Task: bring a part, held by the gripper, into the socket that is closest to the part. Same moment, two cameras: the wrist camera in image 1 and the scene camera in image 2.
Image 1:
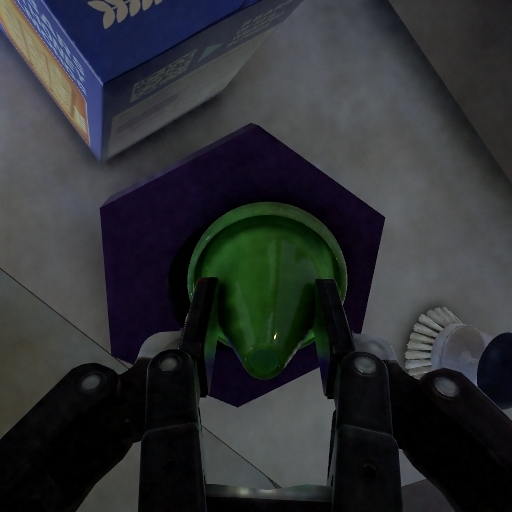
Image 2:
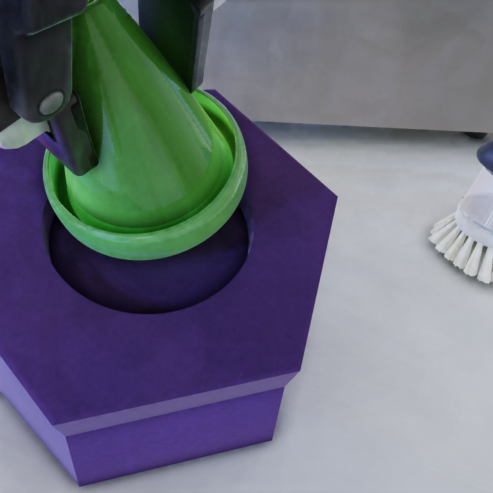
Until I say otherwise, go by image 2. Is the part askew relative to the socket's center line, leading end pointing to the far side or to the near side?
Far side
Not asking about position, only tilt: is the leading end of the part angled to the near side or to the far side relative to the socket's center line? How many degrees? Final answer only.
4° to the far side
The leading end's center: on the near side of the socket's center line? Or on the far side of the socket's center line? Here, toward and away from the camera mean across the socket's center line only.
Far side
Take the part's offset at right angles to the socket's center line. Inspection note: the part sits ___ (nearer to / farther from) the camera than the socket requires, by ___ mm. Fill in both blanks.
Farther from, 12.7 mm
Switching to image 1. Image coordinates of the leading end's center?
(267, 277)
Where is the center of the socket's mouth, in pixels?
(246, 288)
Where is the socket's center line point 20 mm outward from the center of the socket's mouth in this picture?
(252, 308)
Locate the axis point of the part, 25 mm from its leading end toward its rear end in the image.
(266, 300)
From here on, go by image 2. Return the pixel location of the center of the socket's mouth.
(152, 216)
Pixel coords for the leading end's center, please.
(151, 173)
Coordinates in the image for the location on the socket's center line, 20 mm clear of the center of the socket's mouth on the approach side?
(152, 183)
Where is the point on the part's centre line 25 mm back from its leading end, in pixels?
(134, 127)
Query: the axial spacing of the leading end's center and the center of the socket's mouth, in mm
9.5
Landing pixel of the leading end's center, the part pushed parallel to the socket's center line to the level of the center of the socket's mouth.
(151, 189)
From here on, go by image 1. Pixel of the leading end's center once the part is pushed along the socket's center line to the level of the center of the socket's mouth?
(263, 269)
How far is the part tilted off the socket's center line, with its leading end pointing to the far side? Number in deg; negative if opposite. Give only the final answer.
8
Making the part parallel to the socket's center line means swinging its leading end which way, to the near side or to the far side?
Near side
